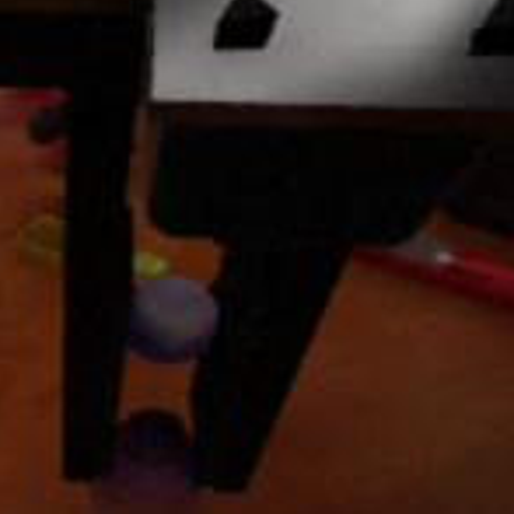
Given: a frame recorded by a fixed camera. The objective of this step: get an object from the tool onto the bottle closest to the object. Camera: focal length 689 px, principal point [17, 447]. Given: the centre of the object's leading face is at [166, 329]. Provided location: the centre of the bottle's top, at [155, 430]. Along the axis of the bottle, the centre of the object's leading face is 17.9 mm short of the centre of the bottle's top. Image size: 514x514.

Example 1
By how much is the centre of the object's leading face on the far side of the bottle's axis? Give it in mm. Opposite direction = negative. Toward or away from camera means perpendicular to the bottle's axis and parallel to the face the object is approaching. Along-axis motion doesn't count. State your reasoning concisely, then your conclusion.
Leading end at [166, 329], bottle at [155, 430]
Gap along the axis ≈ 17.9 mm
Pushed straight on, it lands at [153, 393]
Its miss has a component of 35.8 px farther from the camera
Scale that way ≈ 3.4 px/mm
Offset = 35.8 / 3.4 = 10.5 mm
Answer: 10.5
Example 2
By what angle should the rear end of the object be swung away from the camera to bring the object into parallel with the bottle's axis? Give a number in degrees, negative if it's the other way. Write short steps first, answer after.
If it were straight, the object would be seen about 51° from end-on
It's seen about 30° from end-on
Its rear end leans 51 - 30 = 21° closer to the camera, so its leading end points farther from the camera
Answer: 21
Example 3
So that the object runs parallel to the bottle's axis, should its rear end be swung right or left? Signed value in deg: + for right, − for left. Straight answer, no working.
-3
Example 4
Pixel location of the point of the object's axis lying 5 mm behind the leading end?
[170, 316]
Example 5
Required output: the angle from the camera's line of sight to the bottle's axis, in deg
43°
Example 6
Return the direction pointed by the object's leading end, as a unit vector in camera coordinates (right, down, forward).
[0.05, 0.33, 0.94]
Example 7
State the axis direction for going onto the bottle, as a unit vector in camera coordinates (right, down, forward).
[0.01, 0.65, 0.76]
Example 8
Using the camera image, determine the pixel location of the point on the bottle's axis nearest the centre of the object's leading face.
[169, 367]
